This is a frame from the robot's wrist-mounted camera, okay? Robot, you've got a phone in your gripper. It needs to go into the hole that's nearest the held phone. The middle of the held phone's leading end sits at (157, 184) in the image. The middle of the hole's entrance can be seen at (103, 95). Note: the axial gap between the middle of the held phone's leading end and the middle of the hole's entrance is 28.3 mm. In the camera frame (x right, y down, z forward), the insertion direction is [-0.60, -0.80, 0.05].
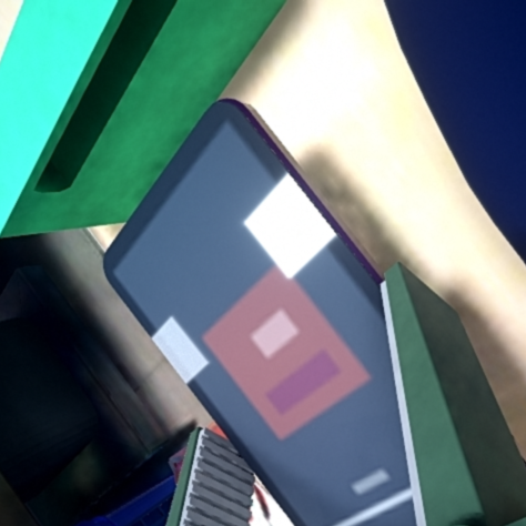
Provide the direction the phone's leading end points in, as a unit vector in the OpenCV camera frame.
[-0.61, -0.79, 0.04]

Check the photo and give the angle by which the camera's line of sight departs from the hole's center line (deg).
55

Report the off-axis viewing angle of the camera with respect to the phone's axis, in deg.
65

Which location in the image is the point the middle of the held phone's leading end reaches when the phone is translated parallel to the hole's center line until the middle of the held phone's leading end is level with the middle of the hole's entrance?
(102, 112)

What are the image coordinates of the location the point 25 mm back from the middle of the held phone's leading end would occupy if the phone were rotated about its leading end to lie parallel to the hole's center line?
(206, 250)

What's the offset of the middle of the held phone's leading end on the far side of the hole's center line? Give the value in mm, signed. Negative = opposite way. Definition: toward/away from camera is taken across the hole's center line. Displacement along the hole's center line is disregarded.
5.5

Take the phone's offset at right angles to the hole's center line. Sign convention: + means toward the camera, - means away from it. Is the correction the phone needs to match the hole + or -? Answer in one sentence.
The correction is +.

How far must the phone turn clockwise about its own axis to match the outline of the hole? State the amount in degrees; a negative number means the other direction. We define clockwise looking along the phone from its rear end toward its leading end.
-1

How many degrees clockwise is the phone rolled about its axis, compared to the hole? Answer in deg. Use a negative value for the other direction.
1

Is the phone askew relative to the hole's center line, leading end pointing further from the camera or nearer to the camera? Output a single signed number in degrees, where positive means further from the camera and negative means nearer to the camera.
-1

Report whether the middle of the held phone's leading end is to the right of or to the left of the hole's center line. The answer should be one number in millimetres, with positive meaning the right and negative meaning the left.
-3.2

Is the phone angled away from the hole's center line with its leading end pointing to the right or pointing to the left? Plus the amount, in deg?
1° left

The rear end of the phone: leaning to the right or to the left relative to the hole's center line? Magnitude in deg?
1° right
